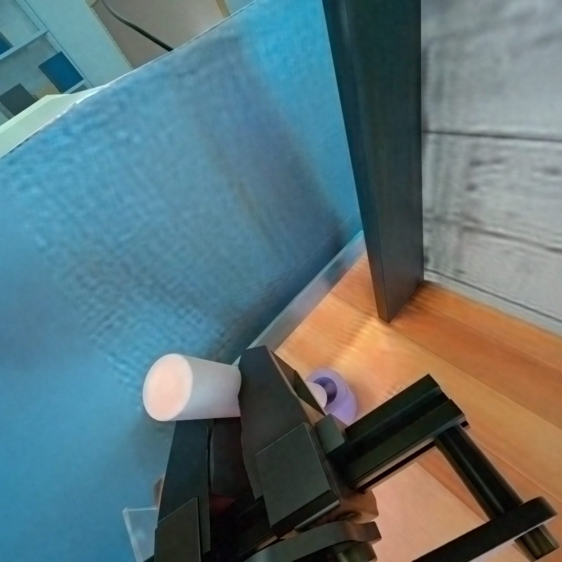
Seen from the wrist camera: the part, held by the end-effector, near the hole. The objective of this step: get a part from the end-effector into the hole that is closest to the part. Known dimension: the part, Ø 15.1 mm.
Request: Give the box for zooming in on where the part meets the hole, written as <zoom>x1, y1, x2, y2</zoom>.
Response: <zoom>260, 350, 360, 450</zoom>
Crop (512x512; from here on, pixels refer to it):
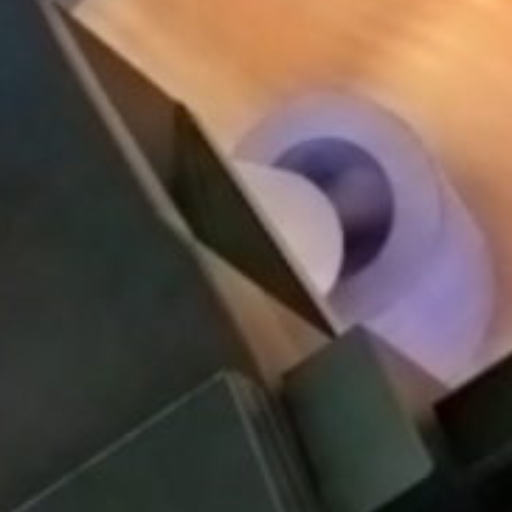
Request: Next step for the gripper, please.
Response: Swing the part's rear end 2.1 deg right and 14.1 deg up in the image, pivoting on its bottom. Move the part 4.5 mm right and 4.6 mm up in the image. Then push it straight in.
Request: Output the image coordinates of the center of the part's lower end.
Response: x=277, y=242
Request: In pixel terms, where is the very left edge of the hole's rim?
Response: x=255, y=216
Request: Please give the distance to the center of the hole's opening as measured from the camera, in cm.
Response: 18.5 cm
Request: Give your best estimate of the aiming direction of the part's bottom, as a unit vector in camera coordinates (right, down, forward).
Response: [0.40, 0.36, 0.84]
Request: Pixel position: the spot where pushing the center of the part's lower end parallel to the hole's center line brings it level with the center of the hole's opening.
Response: x=288, y=253
